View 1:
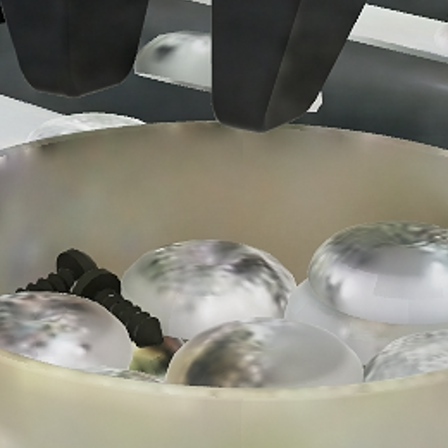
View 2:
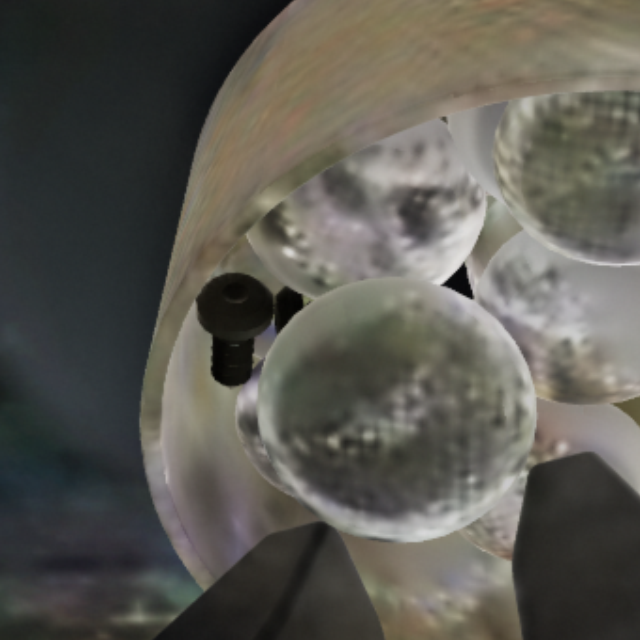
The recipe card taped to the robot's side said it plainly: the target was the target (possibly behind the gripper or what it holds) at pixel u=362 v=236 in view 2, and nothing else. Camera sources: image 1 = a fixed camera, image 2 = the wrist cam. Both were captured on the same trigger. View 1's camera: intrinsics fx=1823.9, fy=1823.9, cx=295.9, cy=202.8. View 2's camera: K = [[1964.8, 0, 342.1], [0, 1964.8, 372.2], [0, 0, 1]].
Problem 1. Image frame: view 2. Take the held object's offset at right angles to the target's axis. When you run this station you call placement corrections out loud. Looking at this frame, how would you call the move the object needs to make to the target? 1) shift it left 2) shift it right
1
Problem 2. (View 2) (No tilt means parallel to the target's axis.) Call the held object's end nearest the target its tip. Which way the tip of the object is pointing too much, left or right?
It points too much to the right.
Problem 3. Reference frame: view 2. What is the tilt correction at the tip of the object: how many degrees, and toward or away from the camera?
21° toward the camera
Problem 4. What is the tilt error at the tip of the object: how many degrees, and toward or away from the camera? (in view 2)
21° away from the camera
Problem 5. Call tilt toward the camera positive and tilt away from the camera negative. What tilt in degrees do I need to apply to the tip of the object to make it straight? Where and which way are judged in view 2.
+21°
